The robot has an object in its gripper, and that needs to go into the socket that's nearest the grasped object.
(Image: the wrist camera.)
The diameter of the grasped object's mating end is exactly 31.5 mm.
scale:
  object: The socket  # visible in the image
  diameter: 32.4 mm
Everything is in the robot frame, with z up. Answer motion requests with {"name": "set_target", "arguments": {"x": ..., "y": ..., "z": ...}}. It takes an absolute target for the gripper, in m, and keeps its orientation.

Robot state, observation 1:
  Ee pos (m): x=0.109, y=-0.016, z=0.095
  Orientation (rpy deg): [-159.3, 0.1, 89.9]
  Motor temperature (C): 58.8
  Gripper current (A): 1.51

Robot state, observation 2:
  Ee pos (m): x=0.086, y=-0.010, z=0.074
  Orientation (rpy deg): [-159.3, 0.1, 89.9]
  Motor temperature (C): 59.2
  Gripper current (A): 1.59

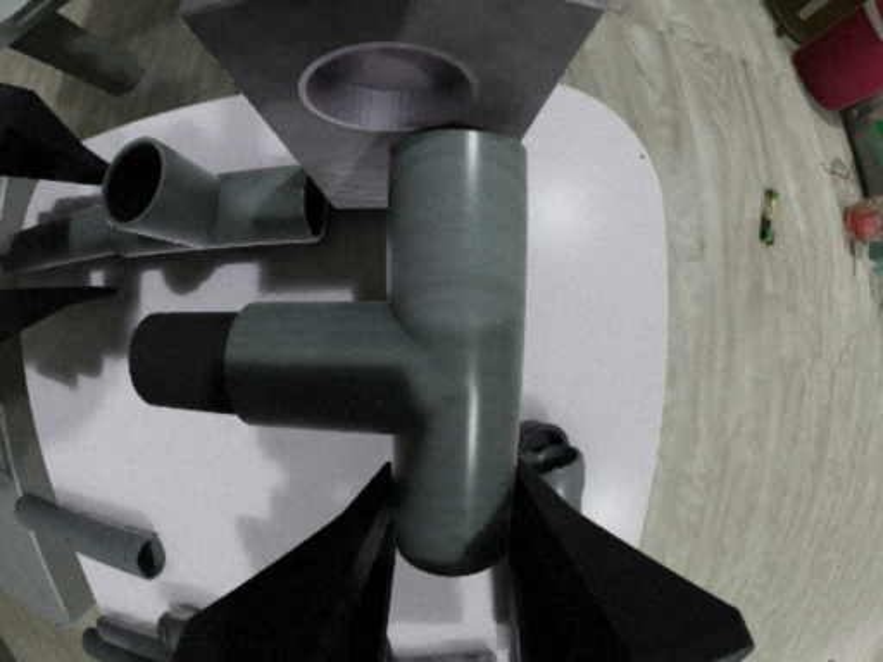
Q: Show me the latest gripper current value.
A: 1.59 A
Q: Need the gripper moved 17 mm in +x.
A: {"name": "set_target", "arguments": {"x": 0.103, "y": -0.010, "z": 0.074}}
